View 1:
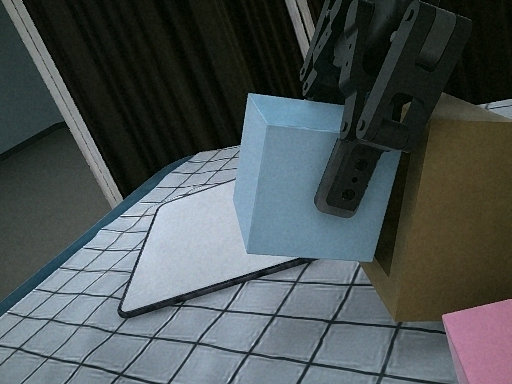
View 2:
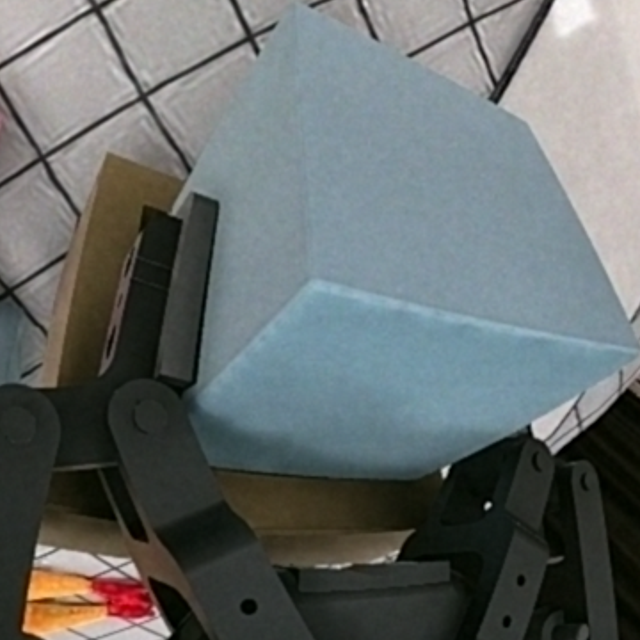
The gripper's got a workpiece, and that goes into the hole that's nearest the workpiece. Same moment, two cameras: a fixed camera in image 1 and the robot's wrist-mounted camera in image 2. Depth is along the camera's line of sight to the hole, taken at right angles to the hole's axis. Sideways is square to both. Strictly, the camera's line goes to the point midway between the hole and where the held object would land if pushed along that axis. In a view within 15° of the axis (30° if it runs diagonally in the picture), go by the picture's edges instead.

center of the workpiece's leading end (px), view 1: (366, 179)
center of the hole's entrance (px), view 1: (376, 187)
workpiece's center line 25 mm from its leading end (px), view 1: (325, 176)
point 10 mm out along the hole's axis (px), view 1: (359, 187)
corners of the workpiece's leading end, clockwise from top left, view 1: (360, 106), (407, 139), (373, 263), (336, 209)
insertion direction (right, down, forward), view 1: [0.99, 0.02, 0.12]
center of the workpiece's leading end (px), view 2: (286, 347)
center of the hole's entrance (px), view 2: (265, 343)
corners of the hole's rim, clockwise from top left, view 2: (142, 203), (354, 272), (407, 480), (117, 454)
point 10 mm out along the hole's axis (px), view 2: (283, 324)
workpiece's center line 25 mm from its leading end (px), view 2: (335, 299)
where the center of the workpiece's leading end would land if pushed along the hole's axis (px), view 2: (276, 357)
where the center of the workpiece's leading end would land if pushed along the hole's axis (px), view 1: (375, 180)

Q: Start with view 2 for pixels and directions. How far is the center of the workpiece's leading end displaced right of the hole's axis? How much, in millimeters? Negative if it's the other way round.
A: 4.6

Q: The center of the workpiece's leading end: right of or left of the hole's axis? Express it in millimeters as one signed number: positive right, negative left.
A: 4.6

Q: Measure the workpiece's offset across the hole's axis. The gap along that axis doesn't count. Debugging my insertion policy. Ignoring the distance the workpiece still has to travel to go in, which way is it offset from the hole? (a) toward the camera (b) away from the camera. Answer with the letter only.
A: a

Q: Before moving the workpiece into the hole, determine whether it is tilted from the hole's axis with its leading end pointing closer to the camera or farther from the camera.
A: farther

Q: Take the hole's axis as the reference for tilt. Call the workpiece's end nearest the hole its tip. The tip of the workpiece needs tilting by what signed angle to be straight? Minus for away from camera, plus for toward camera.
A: +5°

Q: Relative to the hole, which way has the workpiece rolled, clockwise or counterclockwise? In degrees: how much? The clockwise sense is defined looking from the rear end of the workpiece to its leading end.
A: 2 degrees clockwise

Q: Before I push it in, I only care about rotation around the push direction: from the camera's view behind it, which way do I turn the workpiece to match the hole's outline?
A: Counterclockwise
